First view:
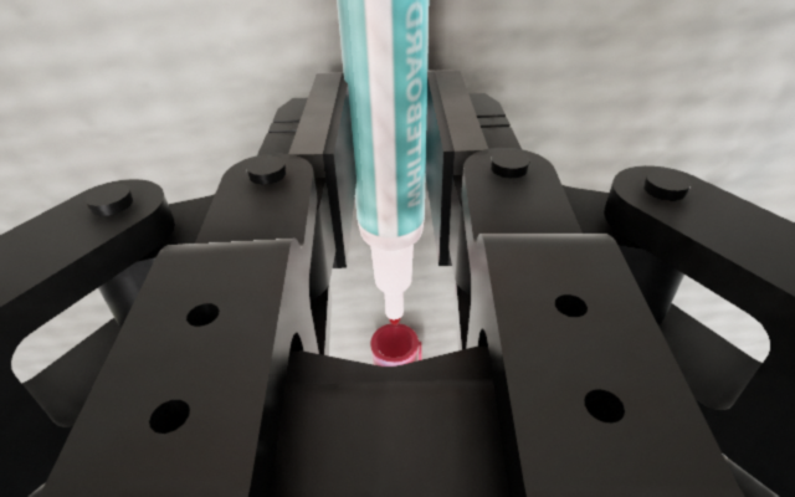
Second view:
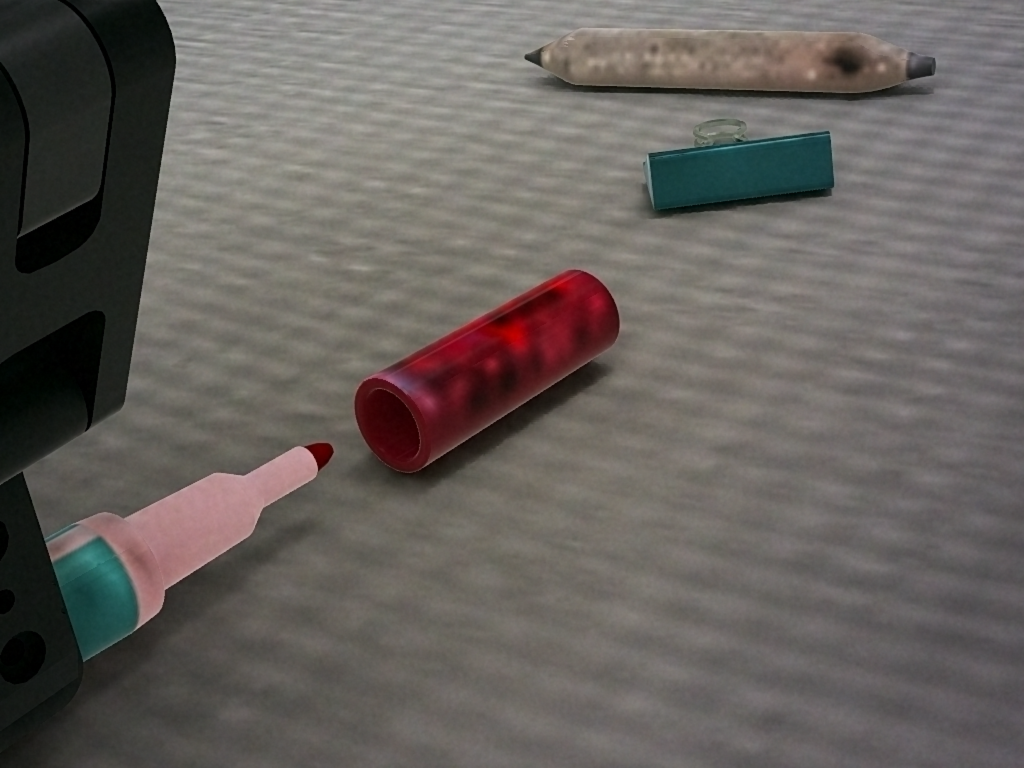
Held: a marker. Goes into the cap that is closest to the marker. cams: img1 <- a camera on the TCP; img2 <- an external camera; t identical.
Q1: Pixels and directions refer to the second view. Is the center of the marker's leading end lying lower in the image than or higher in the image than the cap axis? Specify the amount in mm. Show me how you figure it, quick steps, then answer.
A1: Leading end at (329, 448), cap at (389, 426)
Gap along the axis ≈ 11.7 mm
Pushed straight in, it lands at (386, 415)
Its miss has a component of 11.0 px toward the top of the picture
Scale that way ≈ 6.78 px/mm
Offset = 11.0 / 6.78 = 1.6 mm
Answer: 1.6 mm higher
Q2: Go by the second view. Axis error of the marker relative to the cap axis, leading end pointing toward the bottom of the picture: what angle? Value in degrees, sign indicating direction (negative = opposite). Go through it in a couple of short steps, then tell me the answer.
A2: Leading end at (329, 448)
30 mm back along its center line: (168, 540)
If it were straight, that would be at (169, 541)
The difference has a component of 1.9 px toward the top of the picture
At about 7.41 px/mm, that's 1.9 / 7.41 = 0.3 mm
Its rear end leans asin(0.3 / 30) = 1° that way, so its leading end points toward the bottom of the picture
Answer: 1
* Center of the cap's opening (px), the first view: (394, 341)
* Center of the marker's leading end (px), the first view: (394, 322)
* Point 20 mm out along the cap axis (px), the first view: (392, 300)
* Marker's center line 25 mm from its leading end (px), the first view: (392, 264)
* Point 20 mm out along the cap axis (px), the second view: (291, 484)
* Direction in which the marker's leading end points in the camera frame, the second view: [0.67, -0.39, 0.63]
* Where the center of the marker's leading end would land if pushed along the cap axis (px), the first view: (396, 345)
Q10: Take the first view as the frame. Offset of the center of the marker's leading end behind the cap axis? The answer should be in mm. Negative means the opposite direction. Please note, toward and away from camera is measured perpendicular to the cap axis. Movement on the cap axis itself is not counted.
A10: -1.7
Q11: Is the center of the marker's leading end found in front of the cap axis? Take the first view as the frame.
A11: Yes
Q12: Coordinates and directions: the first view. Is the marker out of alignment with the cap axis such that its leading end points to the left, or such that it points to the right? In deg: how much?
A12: 0°
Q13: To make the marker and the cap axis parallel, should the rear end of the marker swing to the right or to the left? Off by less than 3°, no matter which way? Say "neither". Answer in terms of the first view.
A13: neither
